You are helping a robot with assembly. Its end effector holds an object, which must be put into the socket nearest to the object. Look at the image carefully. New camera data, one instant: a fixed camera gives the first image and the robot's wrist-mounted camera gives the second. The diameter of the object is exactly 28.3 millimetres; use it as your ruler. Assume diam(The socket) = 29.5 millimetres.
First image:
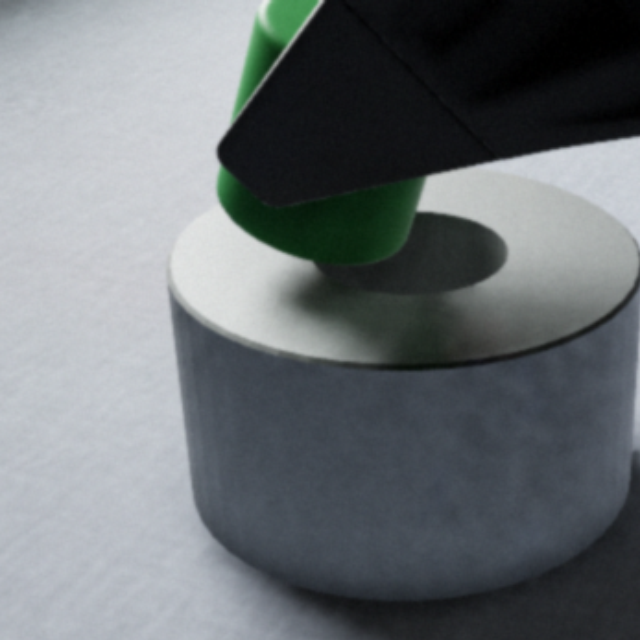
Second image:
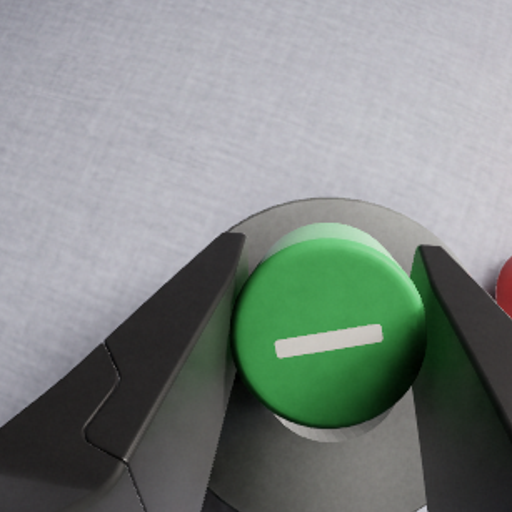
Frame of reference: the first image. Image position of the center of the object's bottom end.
(312, 213)
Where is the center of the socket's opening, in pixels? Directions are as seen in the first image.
(410, 250)
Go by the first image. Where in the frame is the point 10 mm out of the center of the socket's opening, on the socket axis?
(409, 189)
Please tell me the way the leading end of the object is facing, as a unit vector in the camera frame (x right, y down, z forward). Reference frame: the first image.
[-0.36, 0.76, 0.53]
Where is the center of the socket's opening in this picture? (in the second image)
(332, 369)
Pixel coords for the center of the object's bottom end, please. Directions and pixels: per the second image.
(327, 296)
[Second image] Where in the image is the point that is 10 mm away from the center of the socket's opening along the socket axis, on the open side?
(338, 371)
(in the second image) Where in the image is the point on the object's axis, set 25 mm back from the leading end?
(328, 332)
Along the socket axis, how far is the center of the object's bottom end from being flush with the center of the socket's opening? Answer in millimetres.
6.5 mm
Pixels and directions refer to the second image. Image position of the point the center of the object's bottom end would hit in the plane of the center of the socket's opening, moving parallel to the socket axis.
(324, 299)
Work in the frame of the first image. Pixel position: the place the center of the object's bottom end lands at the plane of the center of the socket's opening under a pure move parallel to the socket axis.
(315, 252)
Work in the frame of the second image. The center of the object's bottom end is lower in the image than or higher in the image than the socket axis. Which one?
Higher
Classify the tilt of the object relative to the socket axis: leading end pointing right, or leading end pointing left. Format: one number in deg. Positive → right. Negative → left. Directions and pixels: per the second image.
5
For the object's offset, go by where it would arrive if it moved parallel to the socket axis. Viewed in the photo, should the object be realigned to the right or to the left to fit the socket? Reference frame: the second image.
Right
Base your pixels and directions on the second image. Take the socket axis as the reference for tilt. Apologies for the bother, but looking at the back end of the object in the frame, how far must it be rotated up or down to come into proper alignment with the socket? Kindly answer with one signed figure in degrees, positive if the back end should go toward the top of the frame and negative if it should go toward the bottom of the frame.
+17°
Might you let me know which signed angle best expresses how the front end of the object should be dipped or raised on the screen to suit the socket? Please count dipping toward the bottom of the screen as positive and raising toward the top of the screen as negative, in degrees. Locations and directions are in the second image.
+17°
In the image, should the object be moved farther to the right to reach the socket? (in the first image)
Yes
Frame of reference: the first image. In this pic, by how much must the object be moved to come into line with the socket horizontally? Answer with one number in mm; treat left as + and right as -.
-14.2 mm
